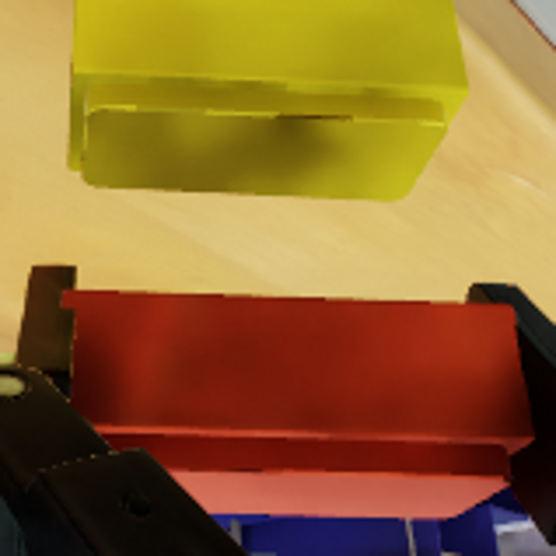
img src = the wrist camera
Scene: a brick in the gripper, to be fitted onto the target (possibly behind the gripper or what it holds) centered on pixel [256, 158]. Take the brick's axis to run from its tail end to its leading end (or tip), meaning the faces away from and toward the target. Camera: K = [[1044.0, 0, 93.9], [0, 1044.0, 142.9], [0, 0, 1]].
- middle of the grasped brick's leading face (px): (268, 334)
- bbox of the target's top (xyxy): [79, 105, 455, 204]
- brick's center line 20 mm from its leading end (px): (277, 468)
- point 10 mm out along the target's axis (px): (259, 210)
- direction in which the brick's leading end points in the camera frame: [0.02, -0.86, 0.51]
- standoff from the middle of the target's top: 31.5 mm
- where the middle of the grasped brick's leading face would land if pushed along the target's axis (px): (257, 157)
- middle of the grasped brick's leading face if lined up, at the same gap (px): (266, 335)

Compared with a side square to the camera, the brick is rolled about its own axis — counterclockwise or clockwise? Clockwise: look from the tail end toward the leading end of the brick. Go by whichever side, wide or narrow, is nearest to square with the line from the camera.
clockwise

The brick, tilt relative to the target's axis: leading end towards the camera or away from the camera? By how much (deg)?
towards, 1 degree
